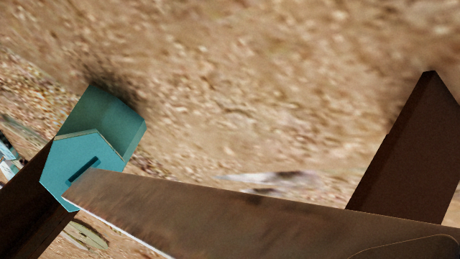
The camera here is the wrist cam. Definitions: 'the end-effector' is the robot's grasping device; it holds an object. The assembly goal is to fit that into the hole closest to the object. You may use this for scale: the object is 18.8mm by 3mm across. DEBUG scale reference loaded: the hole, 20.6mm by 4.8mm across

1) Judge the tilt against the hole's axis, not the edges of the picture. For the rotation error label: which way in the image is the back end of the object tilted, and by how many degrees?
Right, 9.5°

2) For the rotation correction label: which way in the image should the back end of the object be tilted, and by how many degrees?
Left, 9.5°

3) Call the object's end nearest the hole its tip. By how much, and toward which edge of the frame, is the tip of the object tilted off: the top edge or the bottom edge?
6.4° toward the bottom edge

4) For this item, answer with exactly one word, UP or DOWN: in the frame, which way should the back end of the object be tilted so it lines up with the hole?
DOWN

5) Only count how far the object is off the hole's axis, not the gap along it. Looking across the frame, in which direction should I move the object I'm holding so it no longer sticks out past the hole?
To the right.

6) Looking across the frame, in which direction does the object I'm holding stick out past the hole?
To the left.

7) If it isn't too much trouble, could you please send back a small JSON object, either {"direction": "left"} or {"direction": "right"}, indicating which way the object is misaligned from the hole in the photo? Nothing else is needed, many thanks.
{"direction": "left"}
